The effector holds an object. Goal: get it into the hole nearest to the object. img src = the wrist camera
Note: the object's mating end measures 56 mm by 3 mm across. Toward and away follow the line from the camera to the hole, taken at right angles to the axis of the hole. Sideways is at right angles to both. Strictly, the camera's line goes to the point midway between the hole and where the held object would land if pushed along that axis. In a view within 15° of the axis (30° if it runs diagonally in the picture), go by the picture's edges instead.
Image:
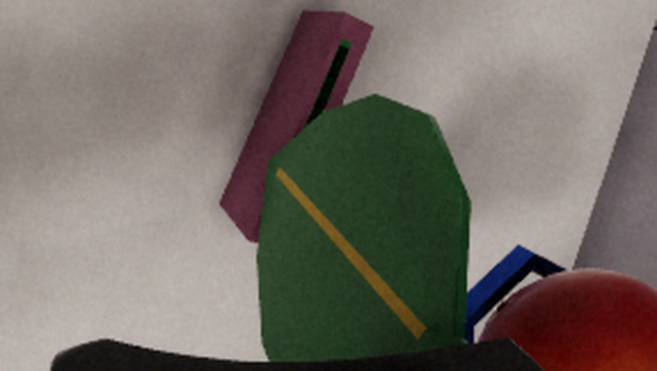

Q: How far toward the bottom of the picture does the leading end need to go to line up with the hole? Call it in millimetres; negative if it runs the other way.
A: -22.3

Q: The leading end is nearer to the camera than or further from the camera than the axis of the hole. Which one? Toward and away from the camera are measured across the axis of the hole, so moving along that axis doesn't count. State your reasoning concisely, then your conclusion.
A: Leading end at (271, 161), hole at (315, 116)
Gap along the axis ≈ 0.3 mm
Pushed straight in, it lands at (271, 161)
Its miss has a component of 14.9 px nearer to the camera
Scale that way ≈ 2.43 px/mm
Offset = 14.9 / 2.43 = 6.1 mm
=> Nearer

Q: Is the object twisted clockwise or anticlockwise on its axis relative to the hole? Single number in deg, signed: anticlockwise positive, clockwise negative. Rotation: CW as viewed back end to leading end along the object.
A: 0

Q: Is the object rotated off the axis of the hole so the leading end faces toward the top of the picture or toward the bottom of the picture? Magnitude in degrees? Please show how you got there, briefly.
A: Leading end at (271, 161)
50 mm back along its center line: (320, 216)
If it were straight, that would be at (328, 204)
The difference has a component of 13.9 px toward the bottom of the picture
At about 3.55 px/mm, that's 13.9 / 3.55 = 3.9 mm
Its back end leans asin(3.9 / 50) = 4° that way, so its leading end points toward the top of the picture
=> Up, 4°

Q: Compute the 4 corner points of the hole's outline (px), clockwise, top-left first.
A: (339, 44), (349, 49), (290, 190), (279, 186)

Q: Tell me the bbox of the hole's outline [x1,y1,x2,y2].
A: [279, 44, 349, 190]

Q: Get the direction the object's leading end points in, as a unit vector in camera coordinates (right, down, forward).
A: [-0.39, -0.13, 0.91]

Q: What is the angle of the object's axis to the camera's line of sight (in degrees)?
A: 25°

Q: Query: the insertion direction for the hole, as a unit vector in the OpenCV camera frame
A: [-0.44, -0.06, 0.90]

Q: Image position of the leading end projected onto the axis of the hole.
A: (315, 116)
